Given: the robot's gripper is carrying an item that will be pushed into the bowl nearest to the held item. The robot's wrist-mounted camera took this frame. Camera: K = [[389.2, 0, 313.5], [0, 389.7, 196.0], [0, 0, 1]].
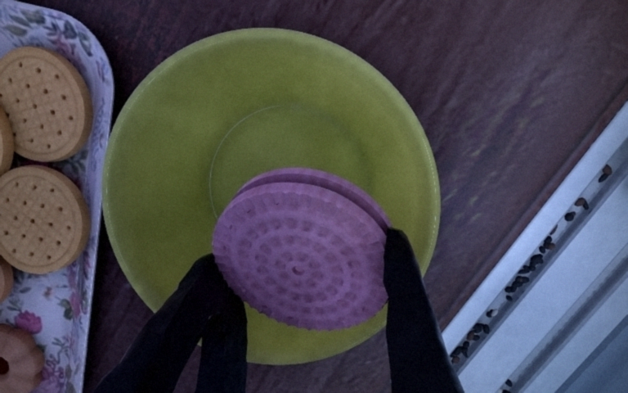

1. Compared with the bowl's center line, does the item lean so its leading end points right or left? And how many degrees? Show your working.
Leading end at (309, 241)
10 mm back along its center line: (300, 266)
If it were straight, that would be at (304, 253)
The difference has a component of 5.5 px left
At about 3.95 px/mm, that's 5.5 / 3.95 = 1.4 mm
Its rear end leans asin(1.4 / 10) = 8° that way, so its leading end points right
Answer: right, 8°

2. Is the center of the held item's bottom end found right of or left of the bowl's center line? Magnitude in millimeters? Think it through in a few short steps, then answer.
Leading end at (309, 241), bowl at (263, 211)
Gap along the axis ≈ 23.8 mm
Pushed straight in, it lands at (317, 218)
Its miss has a component of 54.6 px right
Scale that way ≈ 2.95 px/mm
Offset = 54.6 / 2.95 = 18.5 mm
Answer: right, 18.5 mm

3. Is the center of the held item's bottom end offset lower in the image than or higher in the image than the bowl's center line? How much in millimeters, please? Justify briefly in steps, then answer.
Leading end at (309, 241), bowl at (263, 211)
Gap along the axis ≈ 23.8 mm
Pushed straight in, it lands at (317, 218)
Its miss has a component of 5.3 px down in the image
Scale that way ≈ 2.89 px/mm
Offset = 5.3 / 2.89 = 1.8 mm
Answer: lower, 1.8 mm

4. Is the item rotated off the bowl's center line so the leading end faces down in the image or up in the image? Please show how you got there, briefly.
Leading end at (309, 241)
10 mm back along its center line: (300, 266)
If it were straight, that would be at (304, 253)
The difference has a component of 14.1 px down in the image
At about 3.77 px/mm, that's 14.1 / 3.77 = 3.7 mm
Its rear end leans asin(3.7 / 10) = 22° that way, so its leading end points up in the image
Answer: up
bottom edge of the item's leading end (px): (317, 300)
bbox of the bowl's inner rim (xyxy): [108, 37, 431, 358]
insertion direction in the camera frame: [0.10, -0.20, 0.97]
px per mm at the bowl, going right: 2.9
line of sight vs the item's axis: 43°
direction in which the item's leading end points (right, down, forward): [0.23, -0.55, 0.80]
